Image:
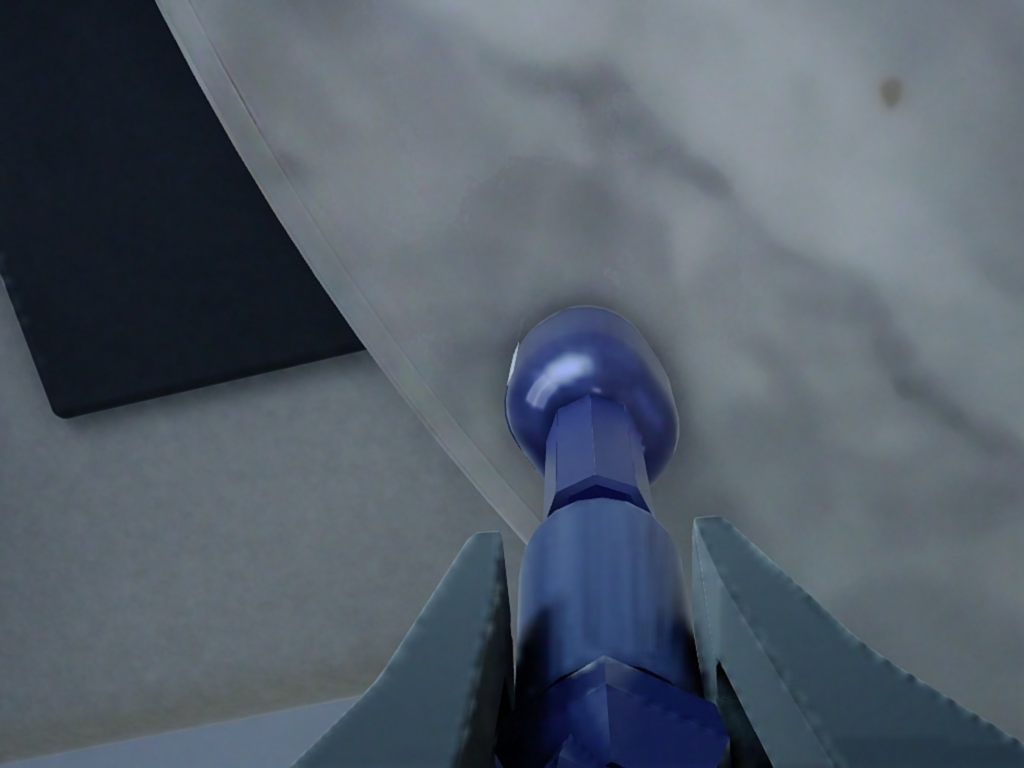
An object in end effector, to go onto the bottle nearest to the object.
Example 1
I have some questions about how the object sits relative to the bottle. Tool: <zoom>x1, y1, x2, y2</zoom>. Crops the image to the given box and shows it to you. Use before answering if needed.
<zoom>410, 278, 900, 768</zoom>
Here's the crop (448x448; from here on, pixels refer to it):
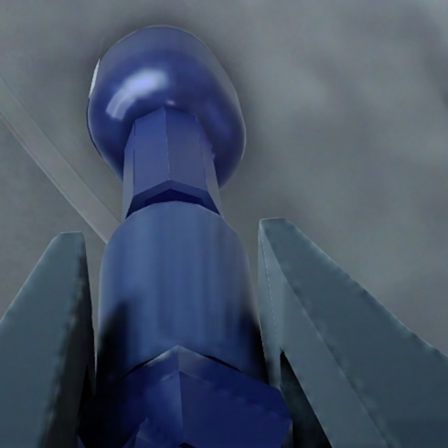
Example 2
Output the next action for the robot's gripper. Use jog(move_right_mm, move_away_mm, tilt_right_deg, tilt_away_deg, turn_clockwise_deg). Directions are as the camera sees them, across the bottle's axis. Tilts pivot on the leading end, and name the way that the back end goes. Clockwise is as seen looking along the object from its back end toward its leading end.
jog(0.0, 0.5, -1, 3, 0)
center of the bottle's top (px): (172, 227)
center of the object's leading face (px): (174, 269)
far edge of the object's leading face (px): (177, 337)
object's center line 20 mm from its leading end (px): (178, 336)
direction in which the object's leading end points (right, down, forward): [0.05, -0.24, 0.97]
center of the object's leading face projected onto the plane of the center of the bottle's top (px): (172, 224)
